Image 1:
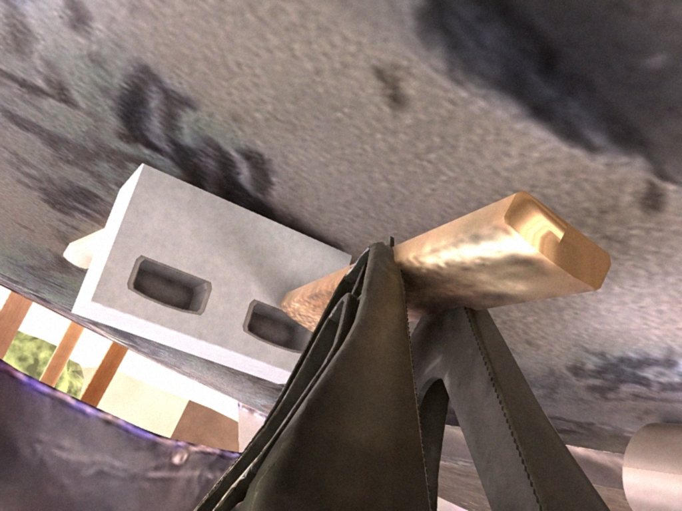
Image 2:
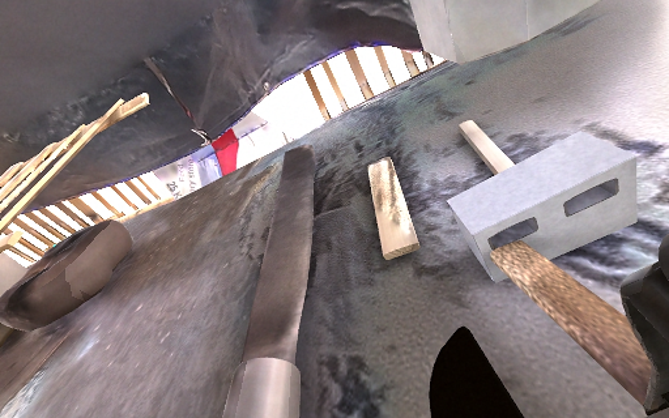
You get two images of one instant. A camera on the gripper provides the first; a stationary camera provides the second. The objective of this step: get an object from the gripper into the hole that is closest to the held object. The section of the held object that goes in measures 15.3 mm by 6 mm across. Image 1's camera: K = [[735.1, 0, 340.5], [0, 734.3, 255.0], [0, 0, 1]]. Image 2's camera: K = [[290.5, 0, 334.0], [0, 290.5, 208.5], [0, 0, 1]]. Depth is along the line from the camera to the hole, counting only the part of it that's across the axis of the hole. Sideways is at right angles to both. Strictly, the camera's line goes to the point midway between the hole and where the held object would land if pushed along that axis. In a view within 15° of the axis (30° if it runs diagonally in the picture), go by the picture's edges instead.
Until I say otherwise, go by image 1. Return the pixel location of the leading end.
(305, 314)

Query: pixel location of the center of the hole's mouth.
(280, 328)

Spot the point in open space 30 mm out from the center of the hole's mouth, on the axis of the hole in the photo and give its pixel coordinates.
(331, 318)

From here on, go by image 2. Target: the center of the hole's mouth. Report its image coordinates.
(512, 233)

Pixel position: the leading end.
(506, 249)

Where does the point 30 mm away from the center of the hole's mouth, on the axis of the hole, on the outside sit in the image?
(563, 288)

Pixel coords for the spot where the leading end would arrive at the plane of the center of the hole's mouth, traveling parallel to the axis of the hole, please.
(504, 247)

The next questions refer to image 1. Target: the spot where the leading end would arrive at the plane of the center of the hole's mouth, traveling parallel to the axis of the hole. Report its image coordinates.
(302, 315)

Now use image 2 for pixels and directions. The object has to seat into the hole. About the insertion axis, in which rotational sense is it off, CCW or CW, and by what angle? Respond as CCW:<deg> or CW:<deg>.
CW:14

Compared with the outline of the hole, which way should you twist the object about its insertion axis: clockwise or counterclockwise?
Twist it counterclockwise.

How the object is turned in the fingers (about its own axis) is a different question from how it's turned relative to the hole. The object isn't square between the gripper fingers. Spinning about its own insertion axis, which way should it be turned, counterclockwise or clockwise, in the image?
counterclockwise

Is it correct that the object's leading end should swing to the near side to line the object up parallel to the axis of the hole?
Yes

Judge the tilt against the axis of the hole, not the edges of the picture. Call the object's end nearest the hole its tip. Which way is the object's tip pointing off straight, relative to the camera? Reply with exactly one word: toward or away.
away

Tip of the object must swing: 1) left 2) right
2

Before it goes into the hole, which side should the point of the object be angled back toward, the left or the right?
It should be angled back toward the right.

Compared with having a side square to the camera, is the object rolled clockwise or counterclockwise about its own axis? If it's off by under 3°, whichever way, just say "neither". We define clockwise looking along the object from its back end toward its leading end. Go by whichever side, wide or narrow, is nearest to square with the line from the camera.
Clockwise

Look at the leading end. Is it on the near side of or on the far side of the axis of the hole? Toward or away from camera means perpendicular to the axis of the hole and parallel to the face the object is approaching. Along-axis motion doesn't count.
Far side
